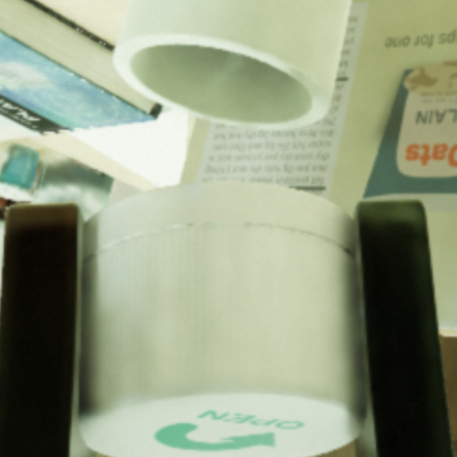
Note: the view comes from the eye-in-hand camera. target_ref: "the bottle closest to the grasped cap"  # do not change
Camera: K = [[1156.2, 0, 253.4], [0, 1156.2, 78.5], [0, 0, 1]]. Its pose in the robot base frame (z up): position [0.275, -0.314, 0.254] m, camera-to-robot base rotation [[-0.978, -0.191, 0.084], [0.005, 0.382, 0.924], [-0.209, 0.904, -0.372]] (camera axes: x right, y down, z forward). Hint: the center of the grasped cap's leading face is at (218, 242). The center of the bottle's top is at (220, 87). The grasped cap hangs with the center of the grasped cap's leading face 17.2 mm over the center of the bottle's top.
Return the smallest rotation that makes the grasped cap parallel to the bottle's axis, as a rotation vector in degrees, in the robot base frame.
[-9, 14, 0]

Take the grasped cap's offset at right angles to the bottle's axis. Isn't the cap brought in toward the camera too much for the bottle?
No

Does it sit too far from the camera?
Yes.

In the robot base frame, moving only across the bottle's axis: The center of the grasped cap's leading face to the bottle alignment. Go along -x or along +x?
+x

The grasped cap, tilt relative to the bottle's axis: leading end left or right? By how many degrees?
Left, 13°

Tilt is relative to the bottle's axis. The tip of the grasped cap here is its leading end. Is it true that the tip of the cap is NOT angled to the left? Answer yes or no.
no

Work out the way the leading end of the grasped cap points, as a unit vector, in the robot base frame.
[0.24, 0.16, -0.96]

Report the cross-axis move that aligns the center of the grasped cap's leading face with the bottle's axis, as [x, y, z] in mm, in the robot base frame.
[3.6, -2.1, 0.0]

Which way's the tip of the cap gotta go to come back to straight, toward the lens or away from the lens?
Toward

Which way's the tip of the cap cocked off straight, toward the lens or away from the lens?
Away

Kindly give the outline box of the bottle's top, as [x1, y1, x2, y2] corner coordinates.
[114, 36, 330, 130]

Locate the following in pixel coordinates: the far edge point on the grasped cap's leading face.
(210, 294)

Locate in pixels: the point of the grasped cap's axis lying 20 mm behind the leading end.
(222, 427)

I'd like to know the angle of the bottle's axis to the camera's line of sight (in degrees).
69°

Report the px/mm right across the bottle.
8.8

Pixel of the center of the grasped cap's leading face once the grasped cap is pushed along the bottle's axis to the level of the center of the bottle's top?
(251, 99)

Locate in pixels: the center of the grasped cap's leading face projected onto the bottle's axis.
(185, 231)
